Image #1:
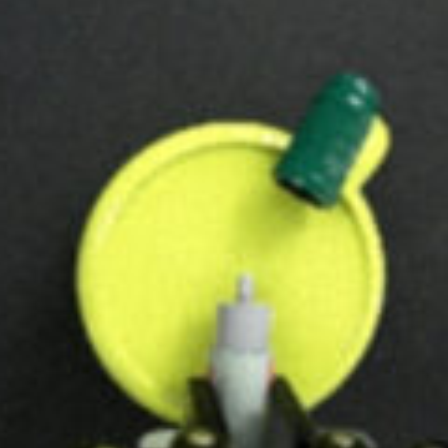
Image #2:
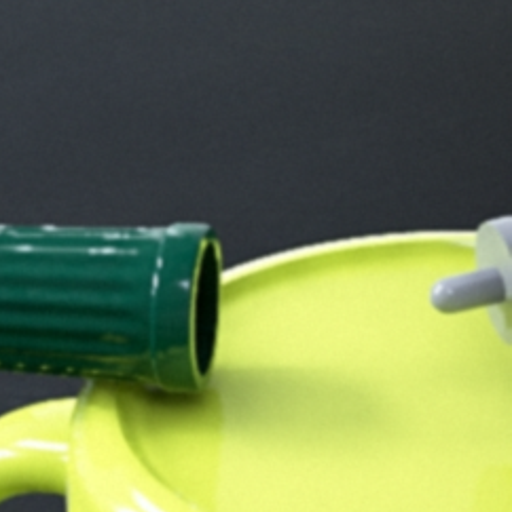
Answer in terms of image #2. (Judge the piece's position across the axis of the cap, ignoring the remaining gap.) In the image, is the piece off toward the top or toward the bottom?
Top
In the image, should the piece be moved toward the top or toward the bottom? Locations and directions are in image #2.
Bottom
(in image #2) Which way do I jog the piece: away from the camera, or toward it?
away
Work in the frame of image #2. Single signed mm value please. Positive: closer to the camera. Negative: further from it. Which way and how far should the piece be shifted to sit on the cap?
-5
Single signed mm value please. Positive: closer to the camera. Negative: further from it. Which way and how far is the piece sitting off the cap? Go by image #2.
5
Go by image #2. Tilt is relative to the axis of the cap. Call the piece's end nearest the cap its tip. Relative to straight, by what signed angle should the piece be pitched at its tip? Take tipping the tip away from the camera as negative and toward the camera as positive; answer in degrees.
-23°
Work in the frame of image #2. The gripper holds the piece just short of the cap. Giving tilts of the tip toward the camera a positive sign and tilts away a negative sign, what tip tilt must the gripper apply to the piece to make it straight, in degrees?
-23°
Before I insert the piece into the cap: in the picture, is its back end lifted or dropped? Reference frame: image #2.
Lifted
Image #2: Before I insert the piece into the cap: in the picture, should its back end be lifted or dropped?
Dropped
